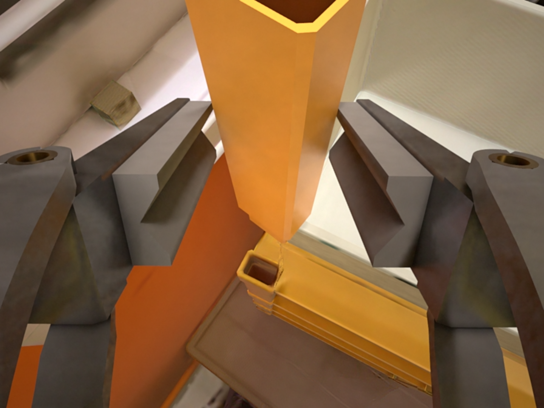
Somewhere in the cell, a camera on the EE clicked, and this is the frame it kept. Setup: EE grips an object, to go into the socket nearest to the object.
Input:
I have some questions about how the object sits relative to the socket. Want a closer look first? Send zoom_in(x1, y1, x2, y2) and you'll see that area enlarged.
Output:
zoom_in(190, 100, 420, 330)
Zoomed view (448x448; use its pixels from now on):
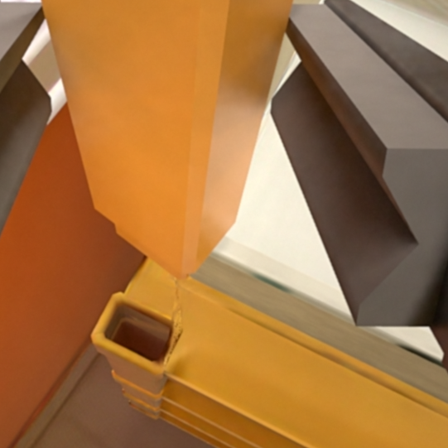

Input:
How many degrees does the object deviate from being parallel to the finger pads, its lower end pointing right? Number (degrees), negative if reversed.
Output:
1

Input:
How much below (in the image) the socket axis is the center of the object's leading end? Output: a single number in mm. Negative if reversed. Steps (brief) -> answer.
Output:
Lower end at (164, 235), socket at (137, 332)
Gap along the axis ≈ 118.5 mm
Pushed straight in, it lands at (159, 311)
Its miss has a component of 21.1 px up in the image
Scale that way ≈ 2.21 px/mm
Offset = 21.1 / 2.21 = 9.5 mm
Answer: -9.5

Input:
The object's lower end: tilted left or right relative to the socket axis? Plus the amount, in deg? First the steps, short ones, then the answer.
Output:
Lower end at (164, 235)
50 mm back along its center line: (163, 157)
If it were straight, that would be at (168, 168)
The difference has a component of 4.7 px left
At about 4.54 px/mm, that's 4.7 / 4.54 = 1.0 mm
Its upper end leans asin(1.0 / 50) = 1° that way, so its lower end points right
Answer: 1° right

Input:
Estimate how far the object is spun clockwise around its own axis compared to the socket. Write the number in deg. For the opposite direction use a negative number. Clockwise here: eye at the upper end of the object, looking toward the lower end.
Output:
12

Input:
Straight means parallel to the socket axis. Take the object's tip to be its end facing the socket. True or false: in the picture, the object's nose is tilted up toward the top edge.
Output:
False
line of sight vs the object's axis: 20°
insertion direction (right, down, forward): [-0.01, 0.34, 0.94]
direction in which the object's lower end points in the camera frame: [0.01, 0.39, 0.92]
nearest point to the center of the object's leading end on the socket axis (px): (128, 267)
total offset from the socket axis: 13.9 mm
